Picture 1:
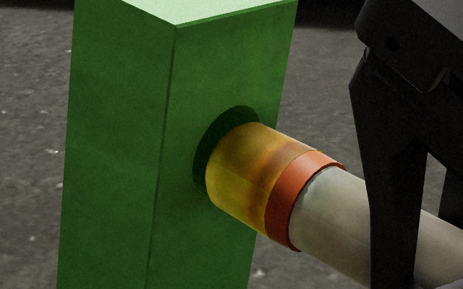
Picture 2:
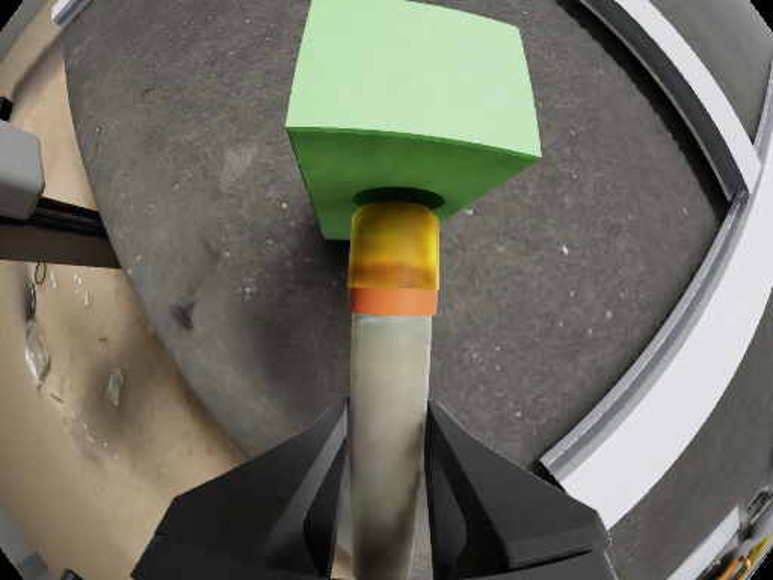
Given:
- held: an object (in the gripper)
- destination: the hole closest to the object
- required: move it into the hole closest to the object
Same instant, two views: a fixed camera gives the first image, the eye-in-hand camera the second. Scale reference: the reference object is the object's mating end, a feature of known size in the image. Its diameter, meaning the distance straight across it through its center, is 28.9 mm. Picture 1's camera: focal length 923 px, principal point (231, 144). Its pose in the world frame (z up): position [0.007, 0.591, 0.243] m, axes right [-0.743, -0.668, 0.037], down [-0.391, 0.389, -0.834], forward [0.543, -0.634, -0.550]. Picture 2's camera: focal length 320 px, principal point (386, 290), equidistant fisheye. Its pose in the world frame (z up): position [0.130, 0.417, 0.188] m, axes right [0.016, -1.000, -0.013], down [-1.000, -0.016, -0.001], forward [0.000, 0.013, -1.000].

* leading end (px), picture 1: (232, 161)
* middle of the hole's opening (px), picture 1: (227, 151)
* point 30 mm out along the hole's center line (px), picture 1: (304, 193)
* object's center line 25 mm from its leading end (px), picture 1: (296, 195)
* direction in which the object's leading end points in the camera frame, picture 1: [-0.73, -0.39, 0.56]
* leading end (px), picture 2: (395, 211)
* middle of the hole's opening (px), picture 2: (398, 201)
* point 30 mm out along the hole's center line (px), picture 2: (395, 294)
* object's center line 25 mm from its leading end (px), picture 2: (393, 287)
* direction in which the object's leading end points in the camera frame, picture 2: [0.04, -1.00, 0.01]
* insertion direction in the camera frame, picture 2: [0.03, -1.00, 0.00]
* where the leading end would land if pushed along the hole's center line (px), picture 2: (395, 202)
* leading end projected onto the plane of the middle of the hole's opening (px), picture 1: (225, 157)
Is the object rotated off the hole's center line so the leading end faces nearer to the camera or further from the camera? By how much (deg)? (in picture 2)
1° further
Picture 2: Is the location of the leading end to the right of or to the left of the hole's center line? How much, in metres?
0.001 m left
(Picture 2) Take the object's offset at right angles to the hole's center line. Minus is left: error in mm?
-1 mm
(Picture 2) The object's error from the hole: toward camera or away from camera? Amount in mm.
Away from camera, 2 mm.
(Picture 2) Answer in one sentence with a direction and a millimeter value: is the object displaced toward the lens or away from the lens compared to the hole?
It is displaced 2 mm away from the lens.
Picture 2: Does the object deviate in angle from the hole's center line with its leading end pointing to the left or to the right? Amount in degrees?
0°
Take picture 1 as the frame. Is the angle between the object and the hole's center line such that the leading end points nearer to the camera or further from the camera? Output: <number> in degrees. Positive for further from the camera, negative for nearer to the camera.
1
